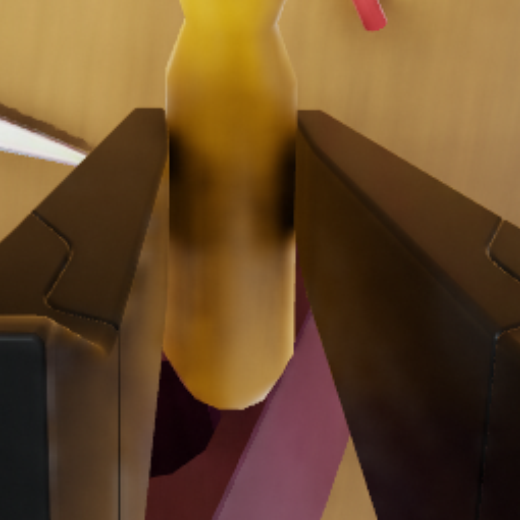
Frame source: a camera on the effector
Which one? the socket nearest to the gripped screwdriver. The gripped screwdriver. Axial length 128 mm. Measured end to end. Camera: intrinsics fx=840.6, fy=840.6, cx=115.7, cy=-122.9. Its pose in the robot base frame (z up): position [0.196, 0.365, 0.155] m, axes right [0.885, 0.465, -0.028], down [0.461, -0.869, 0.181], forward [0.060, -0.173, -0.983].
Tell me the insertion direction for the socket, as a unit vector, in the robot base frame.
[0.66, -0.75, 0.00]
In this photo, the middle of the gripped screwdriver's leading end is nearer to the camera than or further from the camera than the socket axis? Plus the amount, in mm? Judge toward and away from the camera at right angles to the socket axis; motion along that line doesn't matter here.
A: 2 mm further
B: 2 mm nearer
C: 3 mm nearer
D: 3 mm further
C
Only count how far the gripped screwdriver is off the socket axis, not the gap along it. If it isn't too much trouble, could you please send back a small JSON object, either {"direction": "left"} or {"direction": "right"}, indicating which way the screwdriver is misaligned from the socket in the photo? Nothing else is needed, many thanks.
{"direction": "right"}
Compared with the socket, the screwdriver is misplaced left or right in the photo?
Right
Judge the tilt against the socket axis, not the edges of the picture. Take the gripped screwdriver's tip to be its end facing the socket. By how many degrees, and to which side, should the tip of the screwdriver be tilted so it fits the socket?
13° to the right
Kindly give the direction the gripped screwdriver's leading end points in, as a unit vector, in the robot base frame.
[0.47, -0.88, 0.01]
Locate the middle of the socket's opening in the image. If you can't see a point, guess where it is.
[151, 415]
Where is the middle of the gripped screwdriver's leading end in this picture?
[225, 380]
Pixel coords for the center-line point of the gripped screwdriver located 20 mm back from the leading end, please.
[227, 239]
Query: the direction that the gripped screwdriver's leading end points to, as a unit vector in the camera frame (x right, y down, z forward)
[0.01, 0.99, 0.17]
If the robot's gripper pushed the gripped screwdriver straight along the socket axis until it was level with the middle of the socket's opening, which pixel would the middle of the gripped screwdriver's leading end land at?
[233, 411]
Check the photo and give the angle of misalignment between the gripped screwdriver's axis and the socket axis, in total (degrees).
13°
